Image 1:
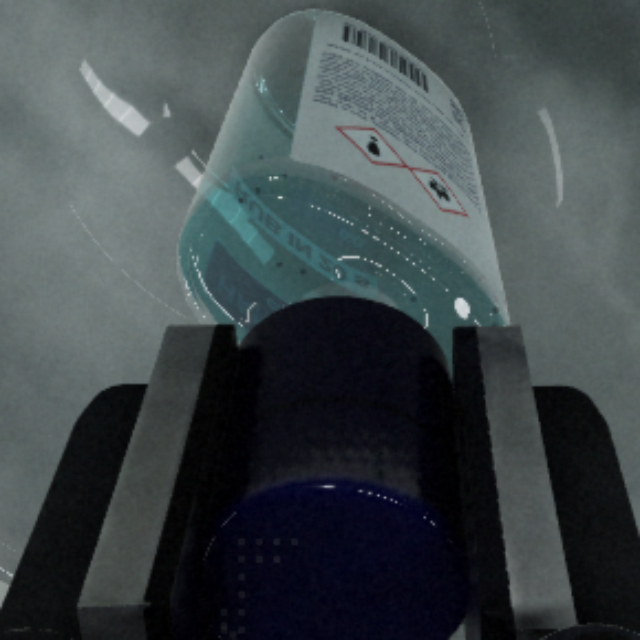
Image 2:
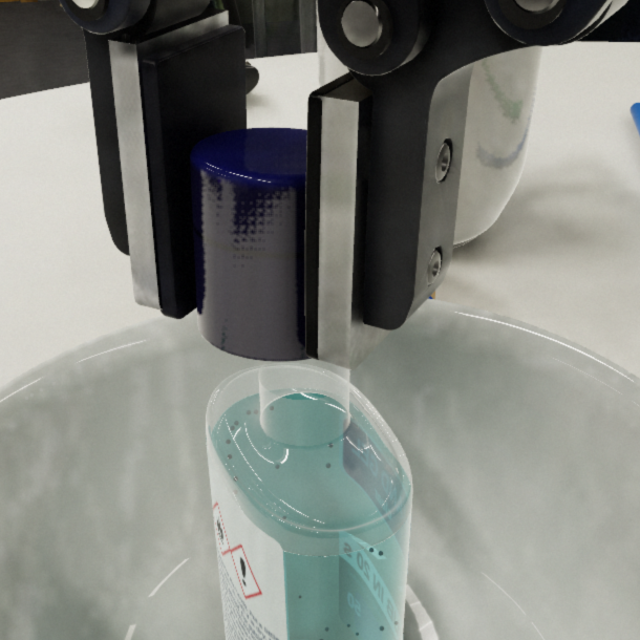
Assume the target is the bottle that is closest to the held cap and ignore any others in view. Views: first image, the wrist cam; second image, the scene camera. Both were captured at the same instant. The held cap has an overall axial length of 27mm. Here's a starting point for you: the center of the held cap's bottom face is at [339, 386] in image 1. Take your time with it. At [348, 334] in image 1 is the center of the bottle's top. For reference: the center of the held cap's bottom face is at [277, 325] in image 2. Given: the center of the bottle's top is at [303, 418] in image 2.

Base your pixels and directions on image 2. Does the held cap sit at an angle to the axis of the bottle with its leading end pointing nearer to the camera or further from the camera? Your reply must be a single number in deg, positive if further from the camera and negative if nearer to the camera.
-5

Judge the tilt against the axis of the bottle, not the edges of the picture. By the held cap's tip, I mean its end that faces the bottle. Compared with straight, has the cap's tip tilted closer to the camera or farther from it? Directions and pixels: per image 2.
Closer to the camera.

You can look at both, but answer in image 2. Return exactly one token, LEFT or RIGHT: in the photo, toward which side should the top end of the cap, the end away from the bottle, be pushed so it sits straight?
LEFT

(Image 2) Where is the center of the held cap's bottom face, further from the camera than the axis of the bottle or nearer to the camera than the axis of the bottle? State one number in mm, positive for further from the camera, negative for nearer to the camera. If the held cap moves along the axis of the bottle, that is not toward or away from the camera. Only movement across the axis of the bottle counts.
-6.4

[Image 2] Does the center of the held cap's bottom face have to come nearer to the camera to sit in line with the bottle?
No

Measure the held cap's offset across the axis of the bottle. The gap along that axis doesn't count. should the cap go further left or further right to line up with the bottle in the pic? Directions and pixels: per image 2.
further right
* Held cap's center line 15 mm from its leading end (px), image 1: [335, 492]
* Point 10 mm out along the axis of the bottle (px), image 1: [345, 378]
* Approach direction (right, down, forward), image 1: [0.00, -0.34, 0.94]
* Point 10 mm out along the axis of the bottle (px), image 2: [302, 369]
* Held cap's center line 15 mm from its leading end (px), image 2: [278, 230]
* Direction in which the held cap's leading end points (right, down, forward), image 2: [-0.04, 0.85, 0.52]
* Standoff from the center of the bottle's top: 22.5 mm
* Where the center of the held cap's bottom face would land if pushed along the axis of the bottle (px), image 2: [282, 442]
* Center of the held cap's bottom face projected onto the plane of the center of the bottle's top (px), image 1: [346, 283]
